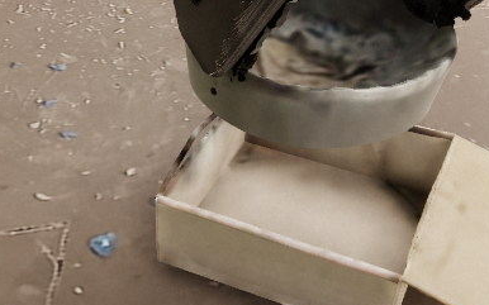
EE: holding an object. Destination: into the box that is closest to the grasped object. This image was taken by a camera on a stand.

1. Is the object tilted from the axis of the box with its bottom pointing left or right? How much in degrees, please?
1° left

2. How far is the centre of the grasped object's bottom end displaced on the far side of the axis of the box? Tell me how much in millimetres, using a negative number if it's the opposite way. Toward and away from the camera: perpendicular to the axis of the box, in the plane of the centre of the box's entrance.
0.6
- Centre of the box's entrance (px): (314, 166)
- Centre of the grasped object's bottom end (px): (308, 82)
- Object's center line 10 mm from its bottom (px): (315, 37)
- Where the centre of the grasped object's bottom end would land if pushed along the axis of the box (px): (297, 162)
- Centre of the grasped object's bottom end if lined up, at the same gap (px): (327, 85)
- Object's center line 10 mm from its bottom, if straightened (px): (314, 37)
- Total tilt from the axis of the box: 1°
